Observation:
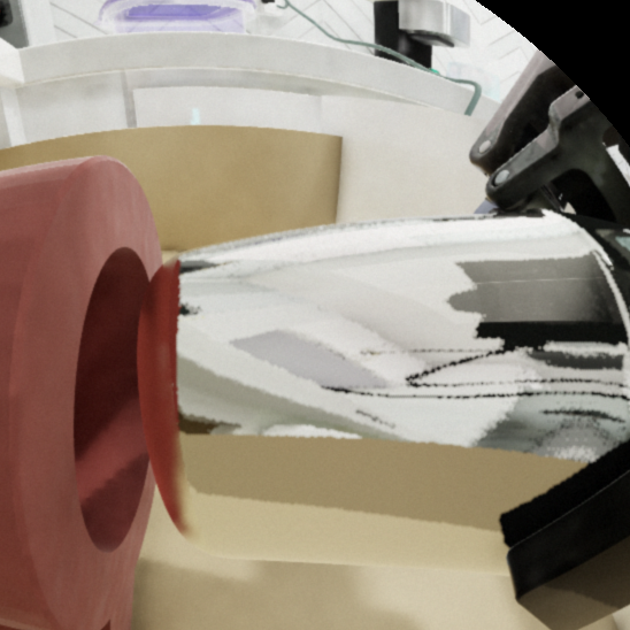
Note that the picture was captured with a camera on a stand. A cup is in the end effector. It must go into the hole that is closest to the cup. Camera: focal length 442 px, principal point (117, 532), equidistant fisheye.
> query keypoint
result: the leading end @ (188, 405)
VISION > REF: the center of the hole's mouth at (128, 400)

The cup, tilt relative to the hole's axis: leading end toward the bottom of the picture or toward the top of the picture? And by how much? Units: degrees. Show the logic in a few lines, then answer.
Leading end at (188, 405)
50 mm back along its center line: (449, 393)
If it were straight, that would be at (432, 442)
The difference has a component of 49.9 px toward the top of the picture
At about 5.26 px/mm, that's 49.9 / 5.26 = 9.5 mm
Its back end leans asin(9.5 / 50) = 11° that way, so its leading end points toward the bottom of the picture
So: 11° down
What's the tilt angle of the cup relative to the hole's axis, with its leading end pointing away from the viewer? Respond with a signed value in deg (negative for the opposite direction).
10
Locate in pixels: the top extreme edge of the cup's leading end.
(172, 275)
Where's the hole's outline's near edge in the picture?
(74, 397)
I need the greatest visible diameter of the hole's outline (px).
306
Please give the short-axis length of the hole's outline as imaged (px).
82
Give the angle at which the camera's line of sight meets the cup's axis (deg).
74
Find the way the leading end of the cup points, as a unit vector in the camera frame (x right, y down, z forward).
[-0.89, 0.00, 0.45]
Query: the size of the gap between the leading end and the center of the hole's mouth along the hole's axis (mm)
11.8
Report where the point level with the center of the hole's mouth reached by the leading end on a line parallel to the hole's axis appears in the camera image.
(129, 401)
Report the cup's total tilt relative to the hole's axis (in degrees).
15
